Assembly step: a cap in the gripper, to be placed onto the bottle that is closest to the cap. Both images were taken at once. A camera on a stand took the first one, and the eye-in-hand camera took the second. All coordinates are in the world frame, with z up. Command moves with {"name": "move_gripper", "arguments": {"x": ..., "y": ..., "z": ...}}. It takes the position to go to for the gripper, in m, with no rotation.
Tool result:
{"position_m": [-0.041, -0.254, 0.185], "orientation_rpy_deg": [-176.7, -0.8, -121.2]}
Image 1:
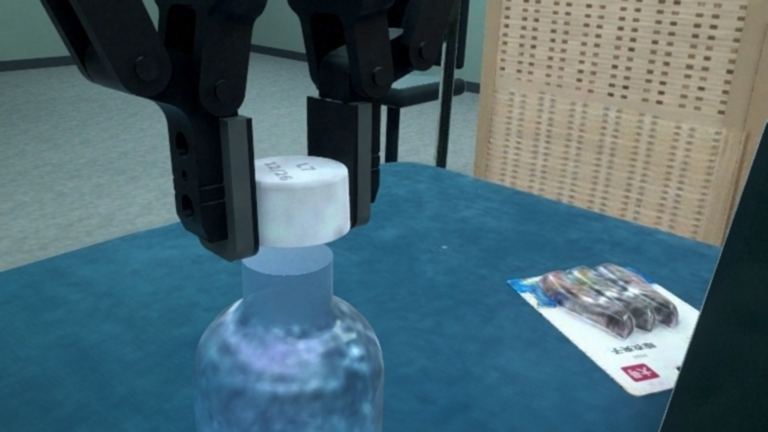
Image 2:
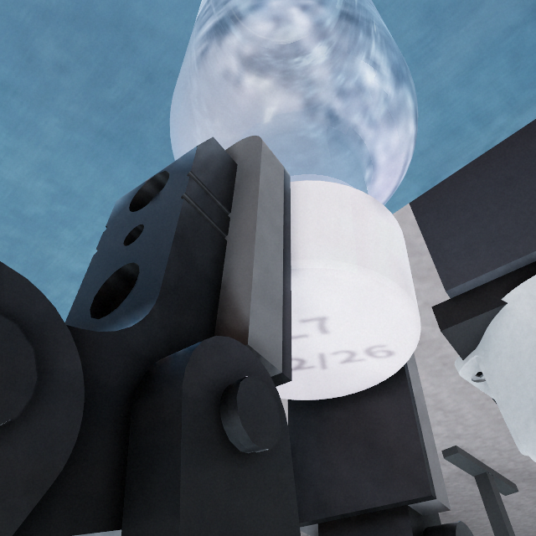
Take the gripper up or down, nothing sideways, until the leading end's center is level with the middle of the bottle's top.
{"name": "move_gripper", "arguments": {"x": -0.041, "y": -0.254, "z": 0.177}}

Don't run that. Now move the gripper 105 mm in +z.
{"name": "move_gripper", "arguments": {"x": -0.041, "y": -0.254, "z": 0.290}}
